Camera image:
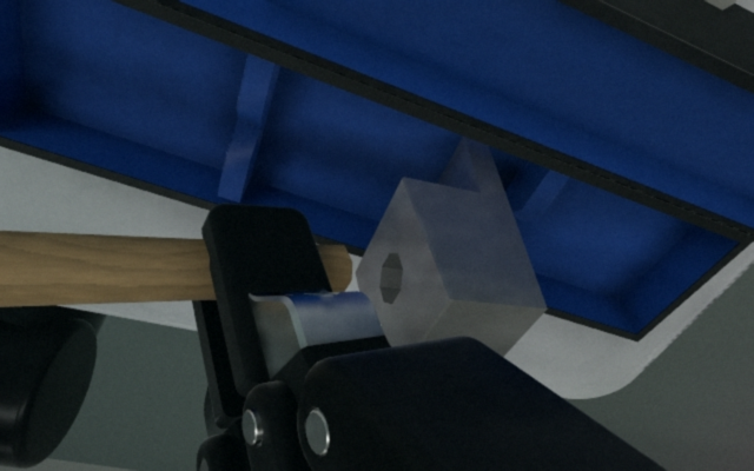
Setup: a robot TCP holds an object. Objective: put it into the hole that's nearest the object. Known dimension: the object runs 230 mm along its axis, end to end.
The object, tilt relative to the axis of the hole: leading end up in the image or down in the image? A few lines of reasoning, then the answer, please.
Leading end at (340, 269)
50 mm back along its center line: (105, 268)
If it were straight, that would be at (108, 242)
The difference has a component of 24.3 px down in the image
At about 5.26 px/mm, that's 24.3 / 5.26 = 4.6 mm
Its rear end leans asin(4.6 / 50) = 5° that way, so its leading end points up in the image
=> up
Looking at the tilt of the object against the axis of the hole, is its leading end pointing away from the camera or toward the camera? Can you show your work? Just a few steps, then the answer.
If it were straight, the object would be seen about 71° from end-on
It's seen about 57° from end-on
Its rear end leans 71 - 57 = 14° toward the camera, so its leading end points away from the camera
=> away
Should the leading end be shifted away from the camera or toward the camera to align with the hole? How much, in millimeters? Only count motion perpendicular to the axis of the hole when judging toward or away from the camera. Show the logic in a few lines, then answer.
Leading end at (340, 269), hole at (390, 278)
Gap along the axis ≈ 15.2 mm
Pushed straight in, it lands at (396, 276)
Its miss has a component of 5.1 px toward the camera
Scale that way ≈ 1.66 px/mm
Offset = 5.1 / 1.66 = 3.1 mm
=> away, 3.1 mm
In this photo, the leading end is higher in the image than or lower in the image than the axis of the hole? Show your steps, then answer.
Leading end at (340, 269), hole at (390, 278)
Gap along the axis ≈ 15.2 mm
Pushed straight in, it lands at (396, 276)
Its miss has a component of 2.6 px up in the image
Scale that way ≈ 3.86 px/mm
Offset = 2.6 / 3.86 = 0.7 mm
=> higher
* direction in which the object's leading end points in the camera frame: [0.80, 0.05, 0.60]
